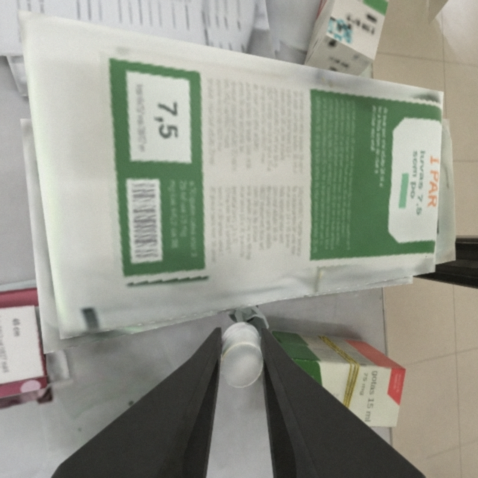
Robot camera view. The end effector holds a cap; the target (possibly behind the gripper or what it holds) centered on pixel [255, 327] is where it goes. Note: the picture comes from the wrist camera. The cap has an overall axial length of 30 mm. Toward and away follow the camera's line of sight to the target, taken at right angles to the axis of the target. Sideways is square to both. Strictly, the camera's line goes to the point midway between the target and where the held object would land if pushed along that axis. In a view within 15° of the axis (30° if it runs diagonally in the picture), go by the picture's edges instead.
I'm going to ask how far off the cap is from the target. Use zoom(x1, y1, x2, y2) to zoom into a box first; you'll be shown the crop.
zoom(180, 300, 290, 410)
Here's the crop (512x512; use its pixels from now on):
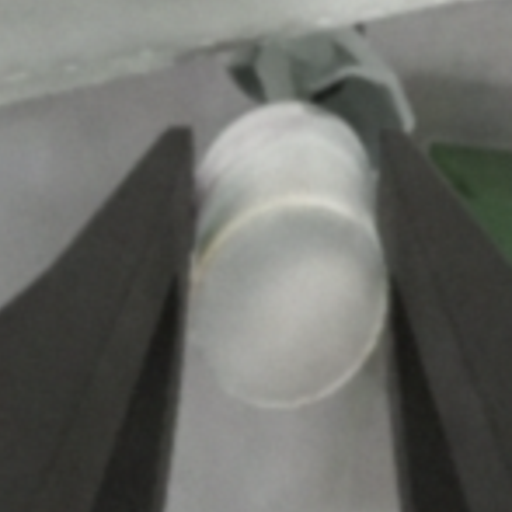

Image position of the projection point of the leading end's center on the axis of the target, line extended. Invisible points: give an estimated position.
x=365, y=152

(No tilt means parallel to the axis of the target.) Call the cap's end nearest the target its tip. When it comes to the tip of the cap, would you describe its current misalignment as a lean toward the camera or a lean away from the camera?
Away

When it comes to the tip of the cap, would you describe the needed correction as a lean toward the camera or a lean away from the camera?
Toward

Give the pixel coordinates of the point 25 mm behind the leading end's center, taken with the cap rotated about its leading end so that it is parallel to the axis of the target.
x=332, y=325

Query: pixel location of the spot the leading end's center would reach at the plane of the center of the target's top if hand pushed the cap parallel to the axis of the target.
x=271, y=163

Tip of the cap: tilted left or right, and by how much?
Right by 5°

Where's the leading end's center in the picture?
x=281, y=189

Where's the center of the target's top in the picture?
x=351, y=129

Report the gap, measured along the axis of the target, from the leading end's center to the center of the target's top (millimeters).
6.5 mm

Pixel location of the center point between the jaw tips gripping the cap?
x=285, y=171

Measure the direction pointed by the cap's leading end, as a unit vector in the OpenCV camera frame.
[-0.02, 0.16, 0.99]

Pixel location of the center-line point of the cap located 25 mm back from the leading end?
x=287, y=282
